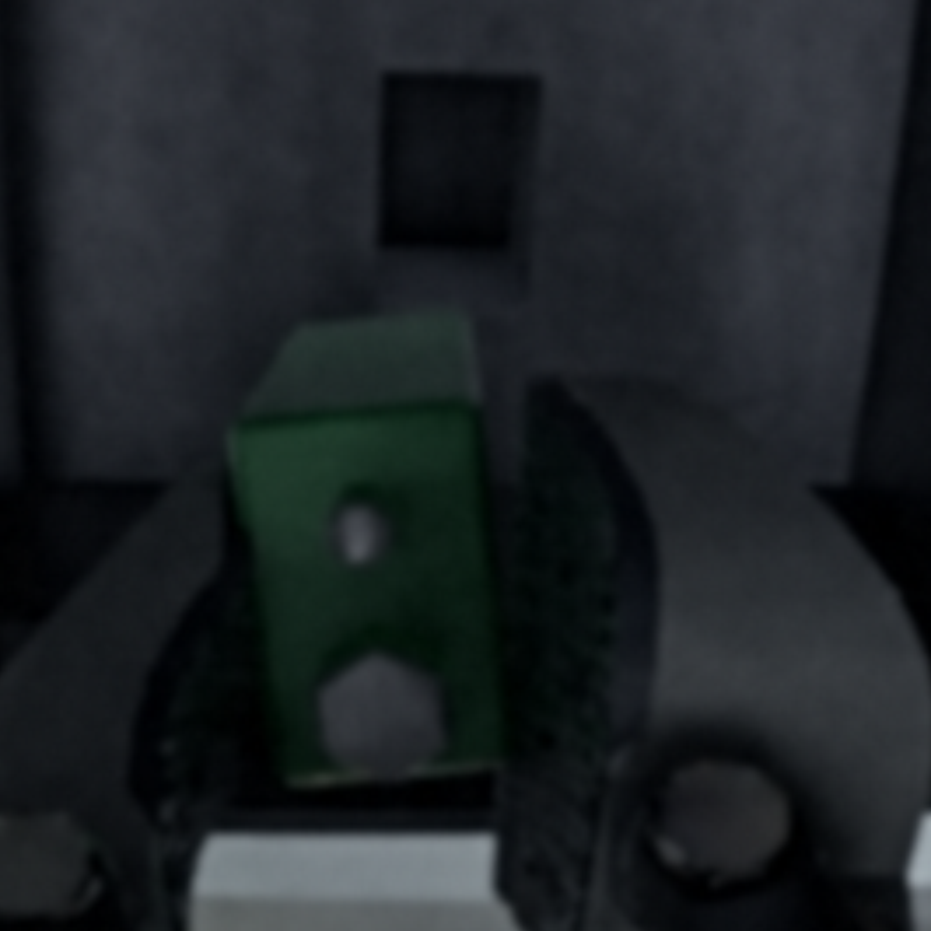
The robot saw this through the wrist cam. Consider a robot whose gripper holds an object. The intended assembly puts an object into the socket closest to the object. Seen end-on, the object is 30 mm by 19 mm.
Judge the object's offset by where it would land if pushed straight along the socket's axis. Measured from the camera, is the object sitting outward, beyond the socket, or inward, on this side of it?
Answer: Outward
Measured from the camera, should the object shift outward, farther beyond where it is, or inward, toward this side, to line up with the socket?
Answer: Inward
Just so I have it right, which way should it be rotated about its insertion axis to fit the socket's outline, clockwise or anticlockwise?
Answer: Clockwise
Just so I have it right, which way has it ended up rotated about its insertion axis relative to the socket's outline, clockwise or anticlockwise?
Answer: Anticlockwise
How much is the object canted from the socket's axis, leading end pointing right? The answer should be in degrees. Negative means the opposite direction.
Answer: 1
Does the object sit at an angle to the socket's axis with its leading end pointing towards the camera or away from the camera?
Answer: away
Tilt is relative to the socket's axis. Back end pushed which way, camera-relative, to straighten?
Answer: Away from the camera.
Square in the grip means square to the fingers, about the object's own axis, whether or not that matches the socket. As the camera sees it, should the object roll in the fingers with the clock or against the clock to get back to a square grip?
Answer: with the clock
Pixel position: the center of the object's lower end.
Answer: (392, 454)
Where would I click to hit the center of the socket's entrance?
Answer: (456, 191)
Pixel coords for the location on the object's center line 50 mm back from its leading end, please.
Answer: (374, 602)
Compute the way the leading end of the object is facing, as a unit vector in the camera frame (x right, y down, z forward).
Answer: [-0.01, -0.16, 0.99]
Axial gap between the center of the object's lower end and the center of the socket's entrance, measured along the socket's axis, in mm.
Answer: 45.4 mm
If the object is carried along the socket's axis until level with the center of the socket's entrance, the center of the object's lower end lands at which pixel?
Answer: (379, 305)
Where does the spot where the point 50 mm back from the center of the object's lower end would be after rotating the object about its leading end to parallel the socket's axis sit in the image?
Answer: (417, 734)
